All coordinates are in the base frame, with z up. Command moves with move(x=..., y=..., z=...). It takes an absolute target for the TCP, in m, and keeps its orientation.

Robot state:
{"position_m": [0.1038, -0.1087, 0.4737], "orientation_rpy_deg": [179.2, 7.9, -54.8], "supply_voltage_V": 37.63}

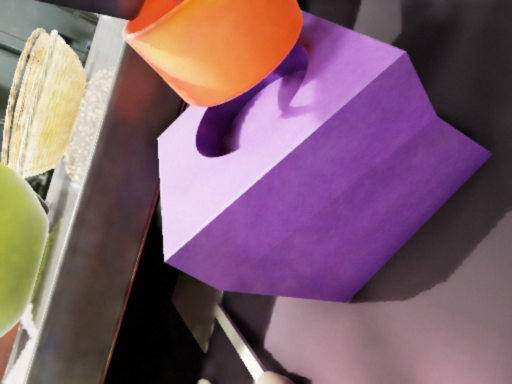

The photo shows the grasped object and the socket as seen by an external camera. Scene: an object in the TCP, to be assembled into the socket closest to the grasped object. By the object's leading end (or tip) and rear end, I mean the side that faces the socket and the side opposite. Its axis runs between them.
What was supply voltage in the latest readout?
37.63 V
